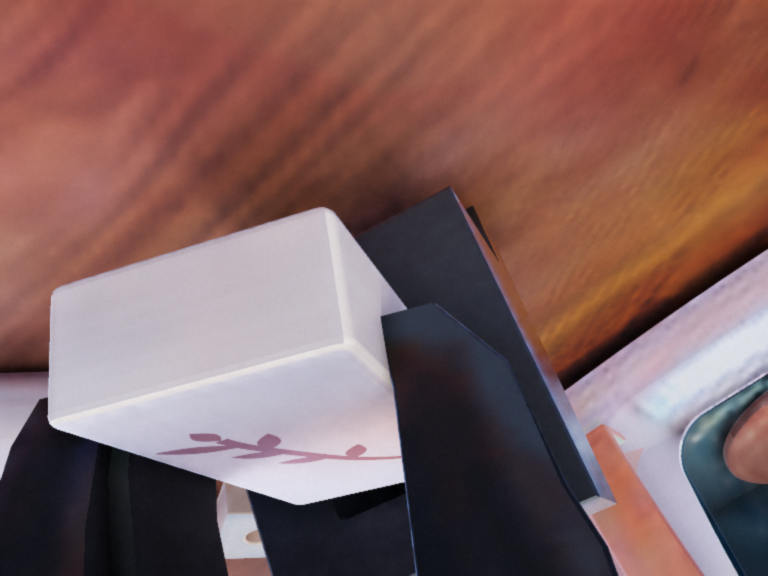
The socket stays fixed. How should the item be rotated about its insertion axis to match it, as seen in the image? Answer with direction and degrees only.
counterclockwise 10.6 degrees
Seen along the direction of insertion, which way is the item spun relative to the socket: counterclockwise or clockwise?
It's spun clockwise.
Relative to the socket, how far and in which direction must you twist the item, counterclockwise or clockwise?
Twist it 10.6° counterclockwise.
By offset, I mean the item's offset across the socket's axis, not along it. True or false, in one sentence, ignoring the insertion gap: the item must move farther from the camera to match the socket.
False, it must not move farther from the camera.
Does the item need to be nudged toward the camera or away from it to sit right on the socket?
Toward it
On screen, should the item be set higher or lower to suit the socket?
higher
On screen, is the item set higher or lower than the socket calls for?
lower
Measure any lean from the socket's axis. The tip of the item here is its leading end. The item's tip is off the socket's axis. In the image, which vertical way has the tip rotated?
Down
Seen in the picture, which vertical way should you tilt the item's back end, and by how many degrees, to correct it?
Down, 6.1°
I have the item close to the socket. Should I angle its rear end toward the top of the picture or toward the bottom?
Bottom
